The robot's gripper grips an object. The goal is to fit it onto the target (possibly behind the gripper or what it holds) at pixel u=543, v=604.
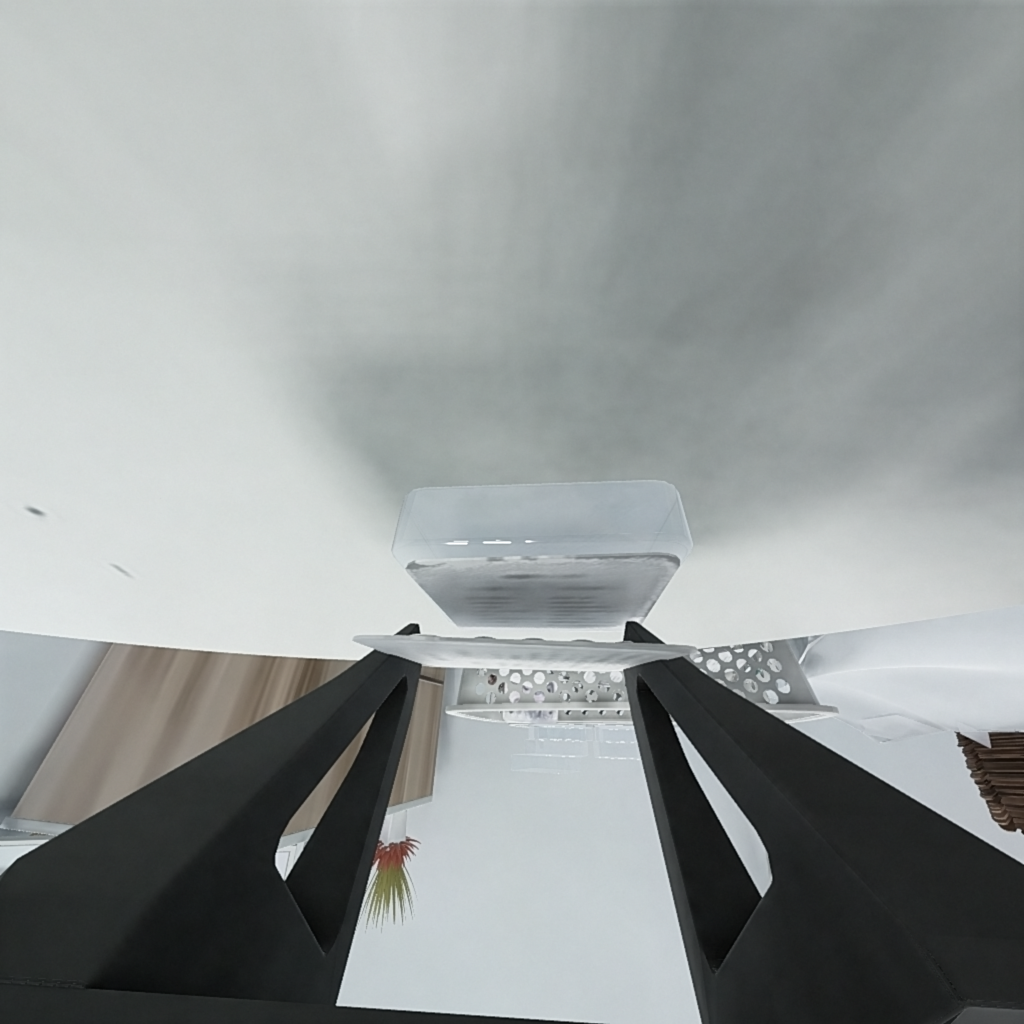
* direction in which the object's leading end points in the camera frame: [0.03, -0.89, 0.46]
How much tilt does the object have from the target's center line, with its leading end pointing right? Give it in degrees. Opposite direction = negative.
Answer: 1
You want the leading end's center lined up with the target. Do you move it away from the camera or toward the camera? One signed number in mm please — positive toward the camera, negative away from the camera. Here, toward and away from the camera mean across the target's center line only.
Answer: -7.7
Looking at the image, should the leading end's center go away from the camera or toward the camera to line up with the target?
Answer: away
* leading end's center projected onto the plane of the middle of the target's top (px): (520,595)
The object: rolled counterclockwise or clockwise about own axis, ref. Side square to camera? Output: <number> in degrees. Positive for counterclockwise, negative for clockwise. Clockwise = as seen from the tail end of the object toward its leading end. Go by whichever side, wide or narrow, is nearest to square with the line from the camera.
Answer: -1
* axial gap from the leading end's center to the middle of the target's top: 13.8 mm
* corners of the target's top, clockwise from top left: (395,561), (690,553), (637,631), (462,632)
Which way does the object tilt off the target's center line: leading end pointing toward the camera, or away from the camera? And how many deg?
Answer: toward, 5°
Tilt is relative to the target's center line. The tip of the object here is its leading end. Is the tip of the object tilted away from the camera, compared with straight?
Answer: No
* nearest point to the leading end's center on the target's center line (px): (544,653)
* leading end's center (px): (520,647)
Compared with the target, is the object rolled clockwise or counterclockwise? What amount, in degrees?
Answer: clockwise, 7°
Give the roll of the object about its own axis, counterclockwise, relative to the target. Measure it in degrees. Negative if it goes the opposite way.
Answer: -7
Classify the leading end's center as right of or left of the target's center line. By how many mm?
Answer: left, 6.4 mm
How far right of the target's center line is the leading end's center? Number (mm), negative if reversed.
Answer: -6.4
